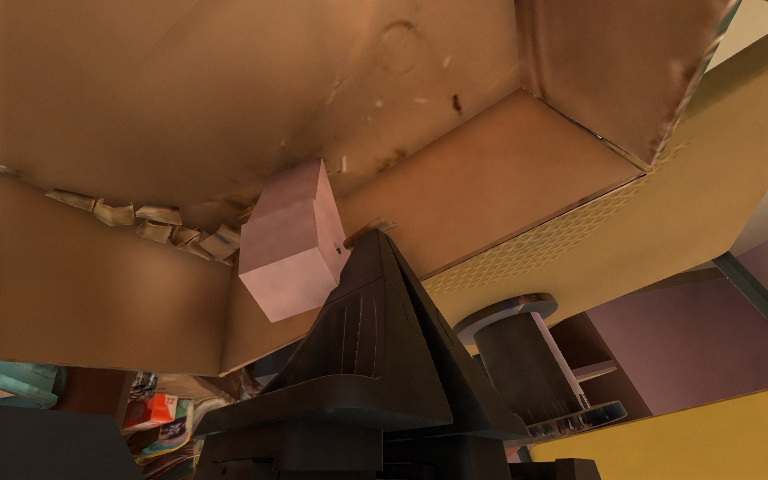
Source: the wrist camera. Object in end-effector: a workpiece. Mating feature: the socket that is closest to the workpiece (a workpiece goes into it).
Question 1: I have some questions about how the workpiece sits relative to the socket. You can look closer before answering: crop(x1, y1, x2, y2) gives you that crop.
crop(320, 170, 430, 280)
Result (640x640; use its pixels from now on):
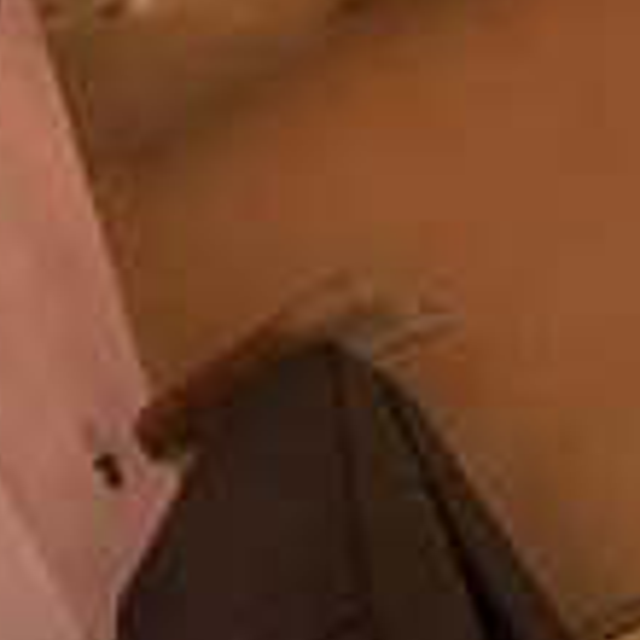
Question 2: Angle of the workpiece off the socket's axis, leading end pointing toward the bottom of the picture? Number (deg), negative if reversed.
6
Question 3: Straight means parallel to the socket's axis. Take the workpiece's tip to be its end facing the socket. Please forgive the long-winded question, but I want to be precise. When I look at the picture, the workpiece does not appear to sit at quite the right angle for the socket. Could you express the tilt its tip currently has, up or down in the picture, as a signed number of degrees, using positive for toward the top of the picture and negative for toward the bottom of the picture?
-6°
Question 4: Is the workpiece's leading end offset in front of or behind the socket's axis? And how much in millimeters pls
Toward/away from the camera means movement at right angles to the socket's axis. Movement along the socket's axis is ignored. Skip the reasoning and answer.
7.1 mm behind
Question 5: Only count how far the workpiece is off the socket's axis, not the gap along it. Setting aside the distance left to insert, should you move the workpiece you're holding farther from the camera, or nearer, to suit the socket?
Nearer
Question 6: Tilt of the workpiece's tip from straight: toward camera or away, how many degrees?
Away, 8°
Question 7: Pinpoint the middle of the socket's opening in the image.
(99, 451)
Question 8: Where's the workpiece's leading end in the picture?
(142, 441)
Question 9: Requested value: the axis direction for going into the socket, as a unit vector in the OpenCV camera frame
[-0.94, 0.34, 0.09]
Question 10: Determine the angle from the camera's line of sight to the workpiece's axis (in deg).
69
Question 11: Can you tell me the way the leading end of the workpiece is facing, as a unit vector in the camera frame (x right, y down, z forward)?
[-0.87, 0.43, 0.23]
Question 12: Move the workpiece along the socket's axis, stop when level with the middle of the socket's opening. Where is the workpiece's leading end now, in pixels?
(124, 448)
